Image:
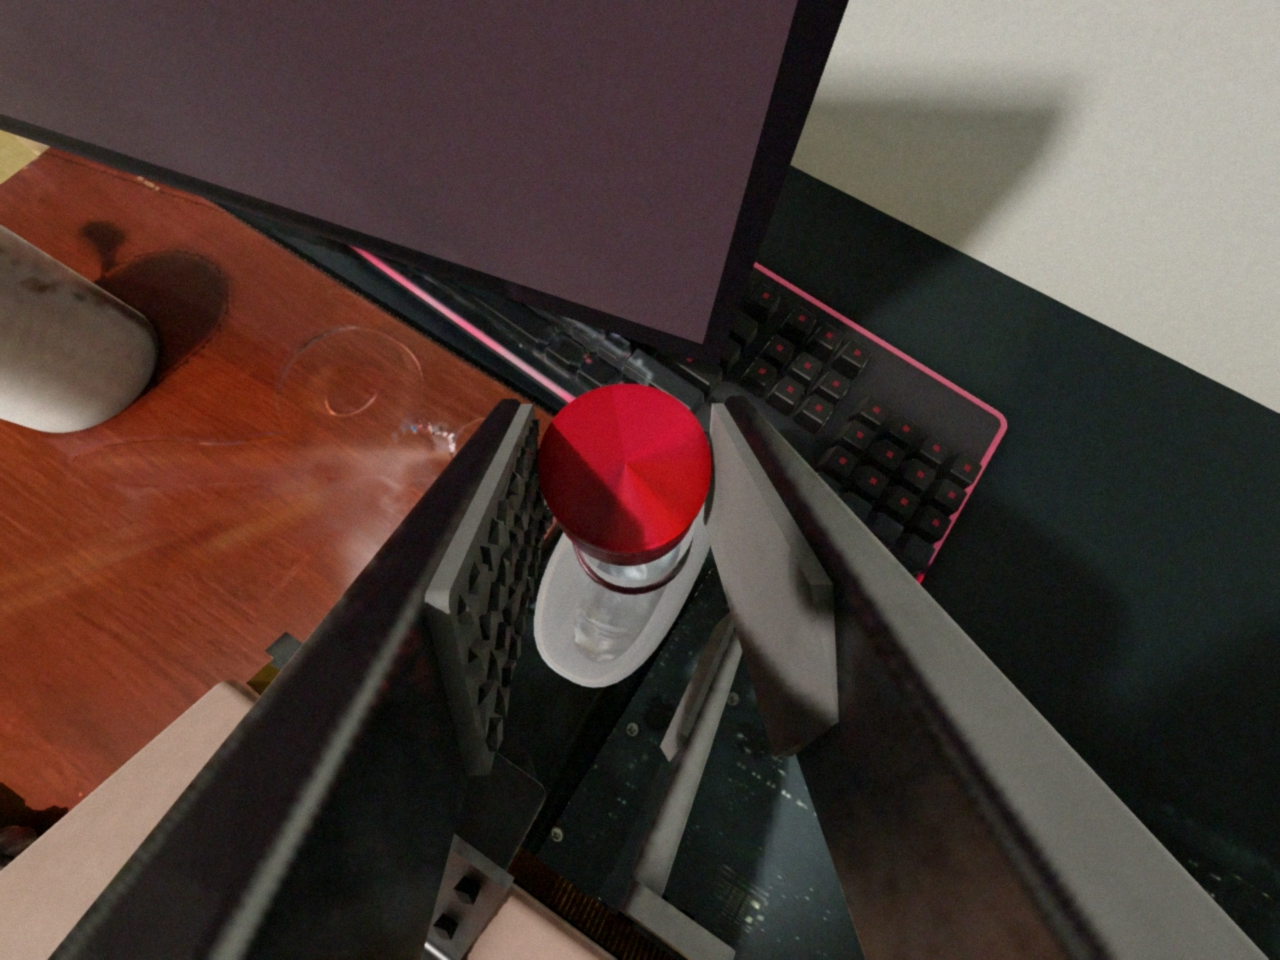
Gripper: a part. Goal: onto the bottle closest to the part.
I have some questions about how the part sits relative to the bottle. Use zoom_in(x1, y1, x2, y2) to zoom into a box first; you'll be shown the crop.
zoom_in(450, 360, 780, 690)
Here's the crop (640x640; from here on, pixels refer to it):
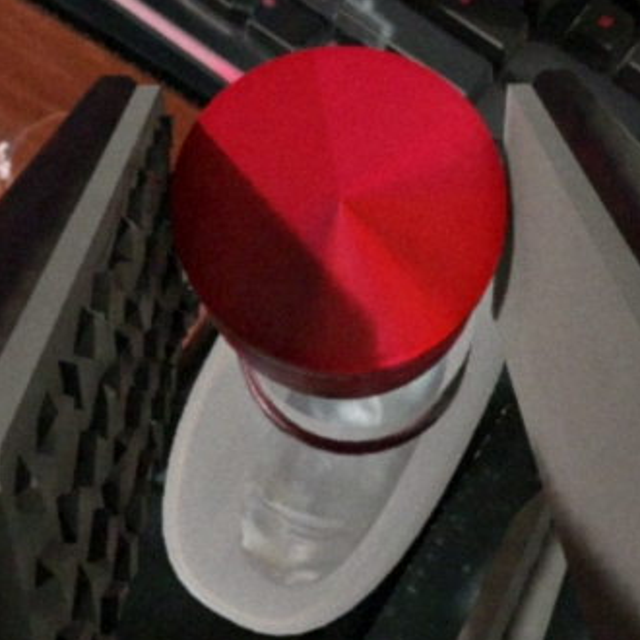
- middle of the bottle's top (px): (356, 305)
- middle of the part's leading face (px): (341, 252)
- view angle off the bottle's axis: 11.8°
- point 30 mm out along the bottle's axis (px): (362, 223)
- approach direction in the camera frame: [-0.03, 0.28, 0.96]
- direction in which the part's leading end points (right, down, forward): [-0.03, 0.27, 0.96]
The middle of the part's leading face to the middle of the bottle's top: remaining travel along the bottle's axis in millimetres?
Hard to tell when looking along the axis: roughly 0 to 4 mm. A side view would help.
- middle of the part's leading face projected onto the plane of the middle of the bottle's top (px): (341, 258)
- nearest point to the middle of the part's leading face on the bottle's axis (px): (356, 300)
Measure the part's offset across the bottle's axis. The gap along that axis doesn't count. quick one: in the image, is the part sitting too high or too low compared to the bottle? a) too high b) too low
a
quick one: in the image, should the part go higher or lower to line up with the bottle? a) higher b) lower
b
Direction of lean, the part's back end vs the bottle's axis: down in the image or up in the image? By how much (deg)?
0.3° down
